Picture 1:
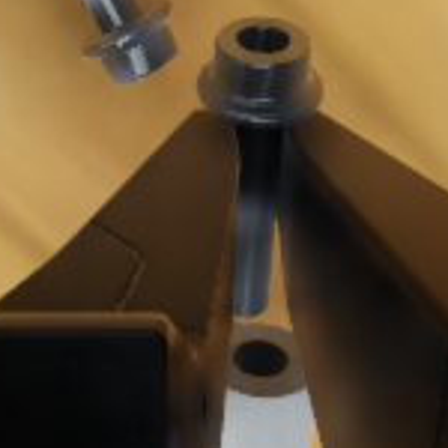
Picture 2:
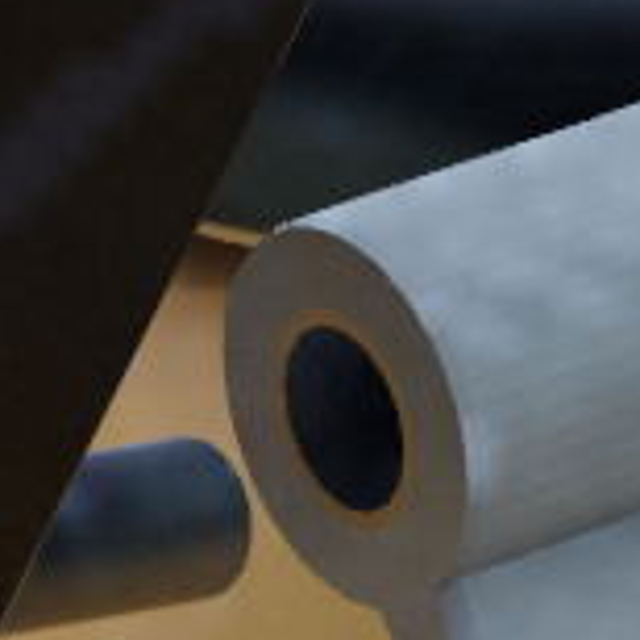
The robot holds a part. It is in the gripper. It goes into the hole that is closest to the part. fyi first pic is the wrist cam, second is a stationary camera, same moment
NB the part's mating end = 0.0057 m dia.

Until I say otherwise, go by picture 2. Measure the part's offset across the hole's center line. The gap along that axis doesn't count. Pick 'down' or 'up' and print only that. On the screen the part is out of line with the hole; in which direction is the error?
down

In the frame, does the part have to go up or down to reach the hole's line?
It has to go up in the frame.

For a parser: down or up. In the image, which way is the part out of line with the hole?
down

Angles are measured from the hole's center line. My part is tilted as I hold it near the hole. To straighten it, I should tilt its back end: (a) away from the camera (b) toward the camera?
a

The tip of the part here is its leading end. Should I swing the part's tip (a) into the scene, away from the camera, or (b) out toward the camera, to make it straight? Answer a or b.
b

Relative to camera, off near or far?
Near

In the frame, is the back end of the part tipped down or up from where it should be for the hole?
up

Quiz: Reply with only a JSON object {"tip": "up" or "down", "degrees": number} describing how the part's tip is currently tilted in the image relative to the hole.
{"tip": "down", "degrees": 7}
